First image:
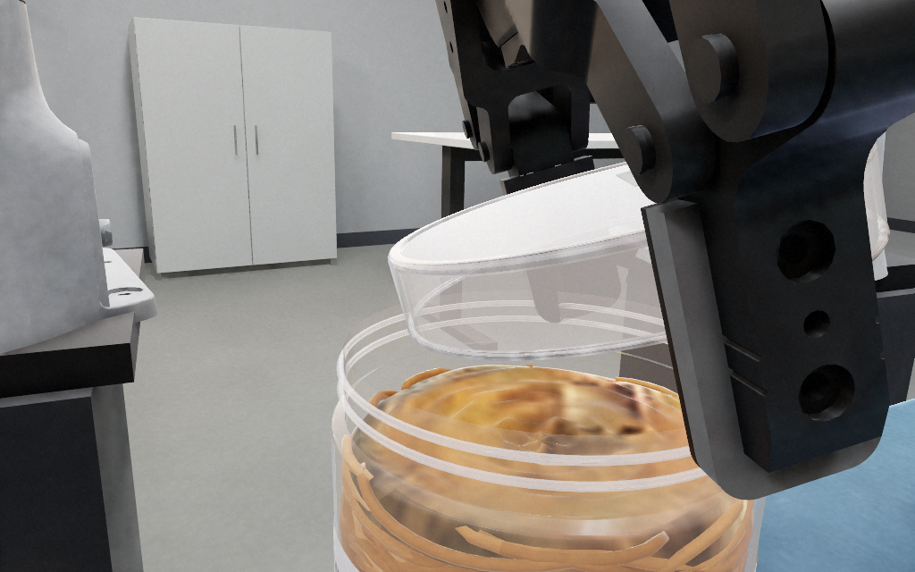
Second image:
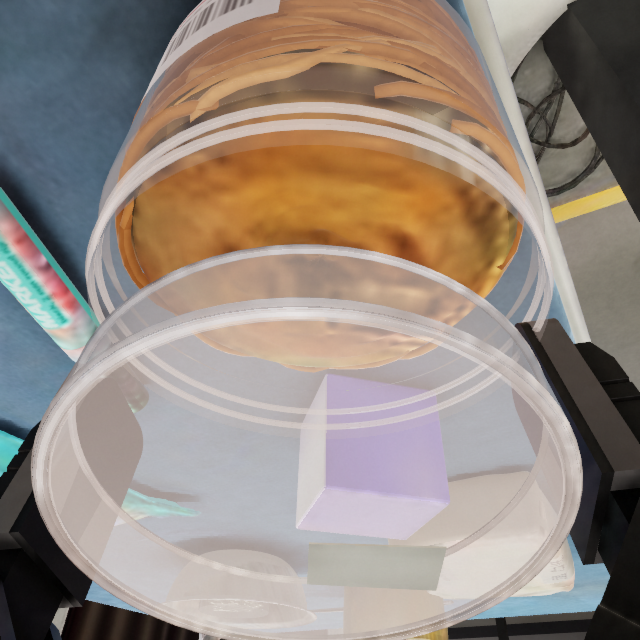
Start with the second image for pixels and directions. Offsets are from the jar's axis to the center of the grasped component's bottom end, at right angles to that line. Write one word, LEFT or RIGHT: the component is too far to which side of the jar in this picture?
LEFT
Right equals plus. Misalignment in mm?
-1 mm
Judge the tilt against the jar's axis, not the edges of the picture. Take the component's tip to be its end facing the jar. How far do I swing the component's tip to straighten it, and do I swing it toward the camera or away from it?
16°, toward the camera
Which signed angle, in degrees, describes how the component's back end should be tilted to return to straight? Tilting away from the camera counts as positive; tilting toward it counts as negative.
+16°
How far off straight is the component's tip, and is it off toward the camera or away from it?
16°, away from the camera
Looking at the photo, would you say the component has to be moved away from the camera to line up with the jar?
No
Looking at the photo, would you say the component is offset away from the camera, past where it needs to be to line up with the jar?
Yes
